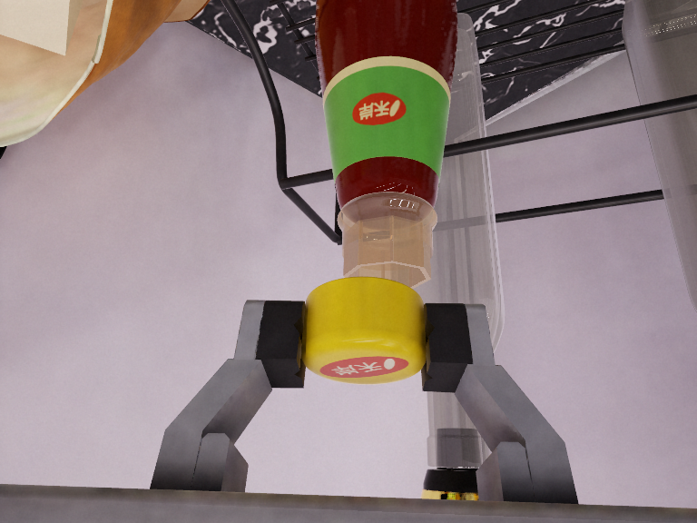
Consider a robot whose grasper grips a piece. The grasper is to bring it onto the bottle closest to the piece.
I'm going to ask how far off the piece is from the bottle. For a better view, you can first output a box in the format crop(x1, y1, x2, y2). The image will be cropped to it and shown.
crop(210, 180, 470, 440)
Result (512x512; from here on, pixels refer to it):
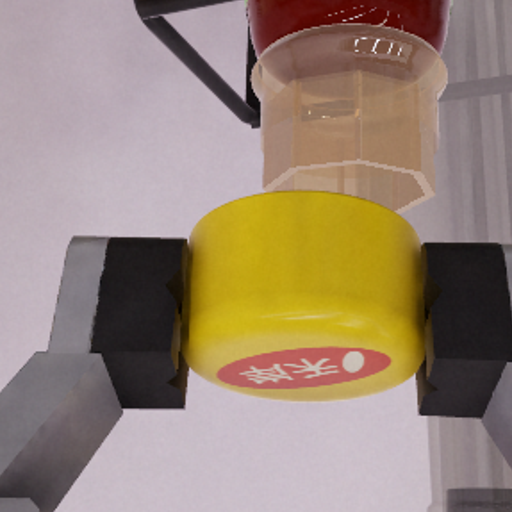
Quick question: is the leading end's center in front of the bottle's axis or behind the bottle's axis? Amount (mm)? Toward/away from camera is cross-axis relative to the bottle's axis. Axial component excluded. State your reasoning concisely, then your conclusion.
Leading end at (304,247), bottle at (349,191)
Gap along the axis ≈ 11.7 mm
Pushed straight on, it lands at (305,166)
Its miss has a component of 25.1 px toward the viewer
Scale that way ≈ 2.49 px/mm
Offset = 25.1 / 2.49 = 10.1 mm
=> In front, 10.1 mm
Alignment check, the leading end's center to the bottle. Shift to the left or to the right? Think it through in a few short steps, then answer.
Leading end at (304,247), bottle at (349,191)
Gap along the axis ≈ 11.7 mm
Pushed straight on, it lands at (305,166)
Its miss has a component of 44.2 px to the left
Scale that way ≈ 6.96 px/mm
Offset = 44.2 / 6.96 = 6.4 mm
=> Right
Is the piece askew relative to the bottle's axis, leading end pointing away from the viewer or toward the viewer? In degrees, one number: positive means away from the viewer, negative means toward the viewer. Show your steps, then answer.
Leading end at (304,247)
10 mm back along its center line: (302,316)
If it were straight, that would be at (303,321)
The difference has a component of 3.1 px toward the viewer
At about 1.71 px/mm, that's 3.1 / 1.71 = 1.8 mm
Its tail end leans asin(1.8 / 10) = 10° that way, so its leading end points away from the viewer
=> 10
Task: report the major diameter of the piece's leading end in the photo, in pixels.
232 px
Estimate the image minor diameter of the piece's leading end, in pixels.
108 px
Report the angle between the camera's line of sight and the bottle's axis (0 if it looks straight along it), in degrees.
70°
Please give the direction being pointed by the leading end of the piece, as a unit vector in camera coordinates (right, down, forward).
[0.04, -0.84, 0.54]
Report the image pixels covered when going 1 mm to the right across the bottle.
6.7
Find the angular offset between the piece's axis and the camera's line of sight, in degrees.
63°
